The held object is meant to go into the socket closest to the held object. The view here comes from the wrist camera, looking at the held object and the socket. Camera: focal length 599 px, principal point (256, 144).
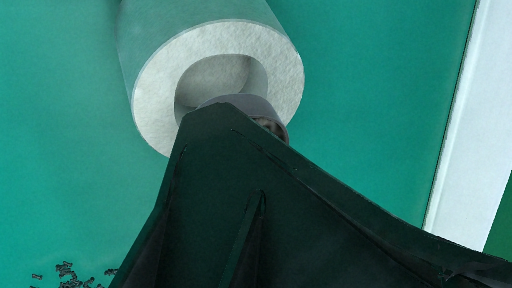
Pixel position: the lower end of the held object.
(229, 133)

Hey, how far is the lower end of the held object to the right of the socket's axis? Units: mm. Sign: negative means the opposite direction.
-1.5

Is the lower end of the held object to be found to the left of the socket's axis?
Yes

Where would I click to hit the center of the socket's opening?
(221, 99)

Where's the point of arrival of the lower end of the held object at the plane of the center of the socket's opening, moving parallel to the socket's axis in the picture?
(218, 106)

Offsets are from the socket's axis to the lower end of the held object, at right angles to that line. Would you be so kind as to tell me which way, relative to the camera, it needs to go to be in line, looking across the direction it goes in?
Toward the camera

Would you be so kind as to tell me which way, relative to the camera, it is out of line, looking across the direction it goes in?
Away from the camera

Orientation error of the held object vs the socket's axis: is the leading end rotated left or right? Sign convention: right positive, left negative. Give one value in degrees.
1
